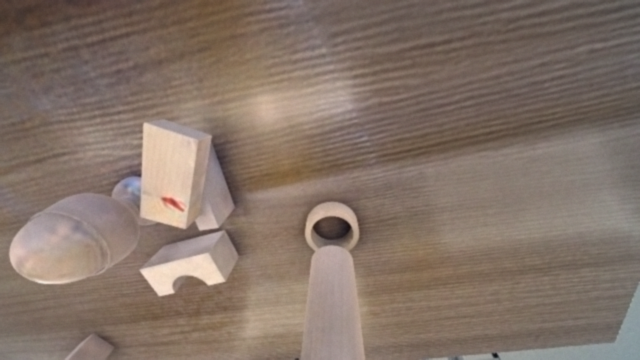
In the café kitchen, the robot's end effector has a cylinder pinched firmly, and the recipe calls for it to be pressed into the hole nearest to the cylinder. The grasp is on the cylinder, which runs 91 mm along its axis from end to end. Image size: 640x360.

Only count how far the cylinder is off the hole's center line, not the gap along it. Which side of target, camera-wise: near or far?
Far.

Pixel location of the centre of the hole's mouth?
[331, 234]

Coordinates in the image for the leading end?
[332, 262]

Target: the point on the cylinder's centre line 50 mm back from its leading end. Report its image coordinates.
[332, 330]

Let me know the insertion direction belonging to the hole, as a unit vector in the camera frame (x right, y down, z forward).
[0.04, -0.38, 0.92]

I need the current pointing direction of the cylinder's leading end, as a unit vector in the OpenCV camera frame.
[0.05, -0.40, 0.92]

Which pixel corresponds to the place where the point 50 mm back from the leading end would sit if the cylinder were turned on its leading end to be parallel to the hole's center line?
[333, 329]

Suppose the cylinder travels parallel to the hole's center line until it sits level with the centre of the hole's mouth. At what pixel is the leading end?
[331, 248]
